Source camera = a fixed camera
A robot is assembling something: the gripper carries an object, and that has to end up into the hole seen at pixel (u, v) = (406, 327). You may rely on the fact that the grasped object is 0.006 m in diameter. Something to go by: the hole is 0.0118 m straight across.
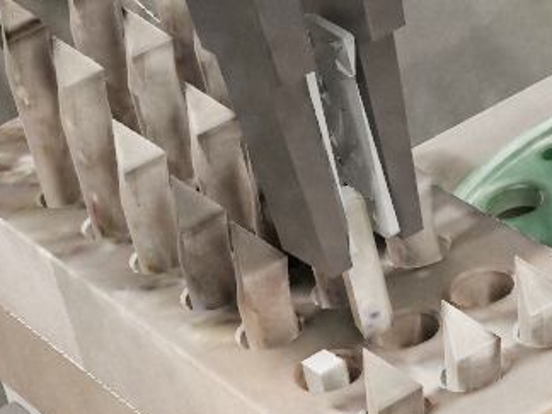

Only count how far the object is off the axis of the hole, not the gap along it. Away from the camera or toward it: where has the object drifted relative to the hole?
Toward it
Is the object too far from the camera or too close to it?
Too close to the camera, by 3.2 mm.
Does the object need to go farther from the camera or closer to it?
Farther from the camera, by 3.2 mm.
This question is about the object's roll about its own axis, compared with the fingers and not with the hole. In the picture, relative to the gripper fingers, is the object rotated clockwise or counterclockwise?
It's rotated clockwise.
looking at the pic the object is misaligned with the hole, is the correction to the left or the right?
to the right
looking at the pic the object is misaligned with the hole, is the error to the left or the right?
to the left
